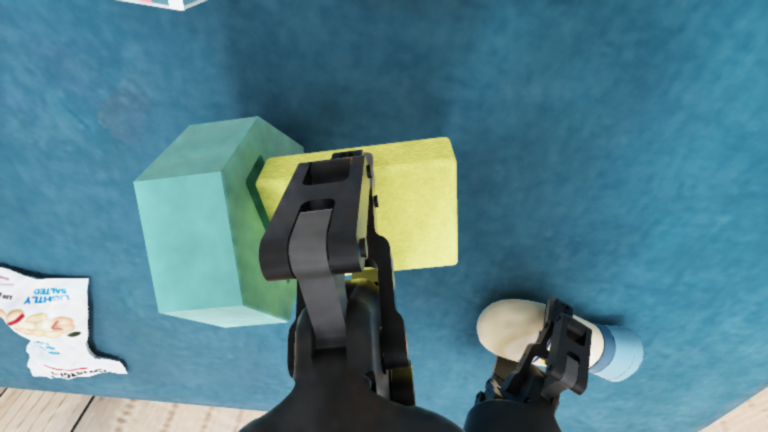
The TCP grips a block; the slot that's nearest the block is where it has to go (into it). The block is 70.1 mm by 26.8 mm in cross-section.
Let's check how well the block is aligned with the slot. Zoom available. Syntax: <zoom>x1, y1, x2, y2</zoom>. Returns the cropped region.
<zoom>170, 0, 540, 370</zoom>
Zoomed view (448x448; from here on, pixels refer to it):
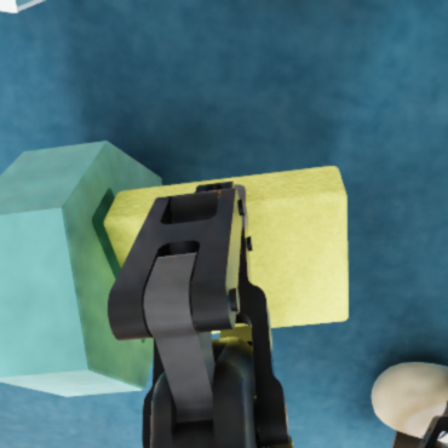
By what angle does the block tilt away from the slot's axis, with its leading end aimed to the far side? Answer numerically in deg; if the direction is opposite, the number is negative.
-1
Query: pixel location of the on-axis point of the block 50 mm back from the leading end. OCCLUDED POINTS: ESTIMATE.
(238, 258)
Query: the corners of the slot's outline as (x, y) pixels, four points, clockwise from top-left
(110, 185), (154, 305), (143, 346), (90, 220)
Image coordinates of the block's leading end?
(132, 269)
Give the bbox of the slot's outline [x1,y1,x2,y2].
[90, 185, 154, 346]
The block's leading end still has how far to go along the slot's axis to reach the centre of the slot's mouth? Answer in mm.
2 mm
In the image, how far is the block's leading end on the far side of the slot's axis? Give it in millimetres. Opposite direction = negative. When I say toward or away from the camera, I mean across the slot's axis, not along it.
2
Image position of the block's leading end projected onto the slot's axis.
(130, 269)
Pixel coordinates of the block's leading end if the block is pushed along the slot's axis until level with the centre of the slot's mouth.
(129, 269)
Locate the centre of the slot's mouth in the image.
(127, 269)
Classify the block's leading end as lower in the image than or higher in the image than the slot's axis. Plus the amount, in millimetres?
0 mm
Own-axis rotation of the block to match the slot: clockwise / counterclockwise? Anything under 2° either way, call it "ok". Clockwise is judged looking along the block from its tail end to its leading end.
ok
